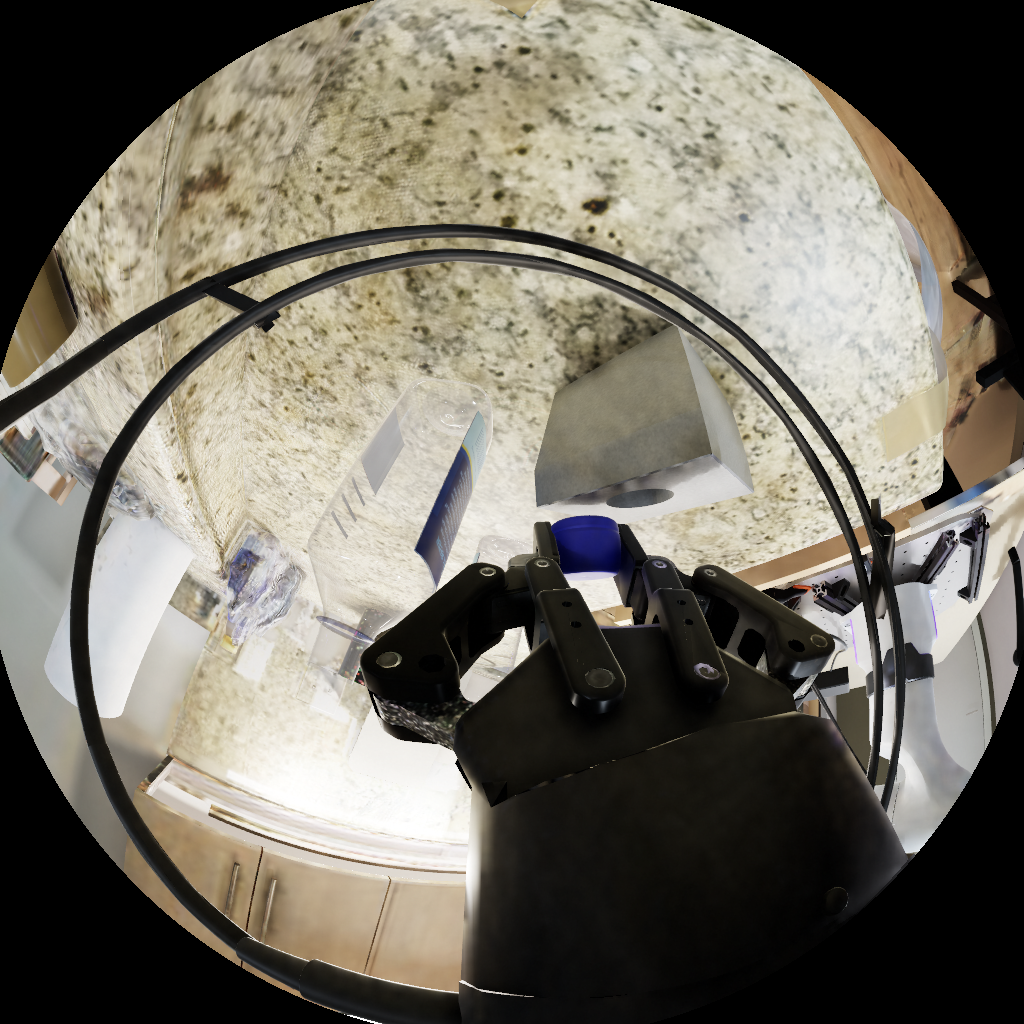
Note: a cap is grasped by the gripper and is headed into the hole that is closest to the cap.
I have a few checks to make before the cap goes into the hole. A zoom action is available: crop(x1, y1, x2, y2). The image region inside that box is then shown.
crop(440, 390, 760, 710)
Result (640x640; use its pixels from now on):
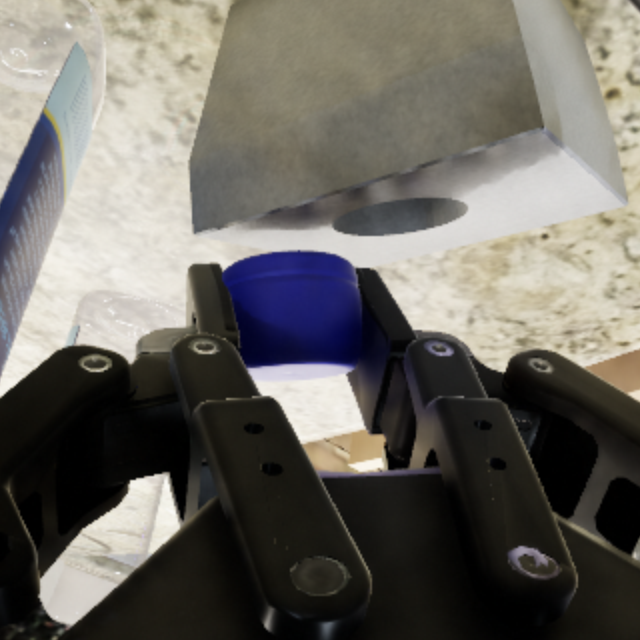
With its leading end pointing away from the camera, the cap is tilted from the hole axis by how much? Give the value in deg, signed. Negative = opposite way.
5
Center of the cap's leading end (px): (287, 268)
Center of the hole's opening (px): (400, 218)
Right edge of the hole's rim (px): (468, 210)
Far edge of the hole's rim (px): (397, 234)
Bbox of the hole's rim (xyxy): [332, 197, 468, 236]
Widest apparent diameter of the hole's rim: 138 px
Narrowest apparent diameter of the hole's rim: 34 px
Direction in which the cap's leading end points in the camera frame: [-0.01, -0.95, 0.32]
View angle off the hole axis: 76°
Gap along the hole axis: 9.9 mm
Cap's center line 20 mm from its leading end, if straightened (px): (294, 359)
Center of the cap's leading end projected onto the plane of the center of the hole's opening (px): (283, 225)
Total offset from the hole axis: 27.4 mm
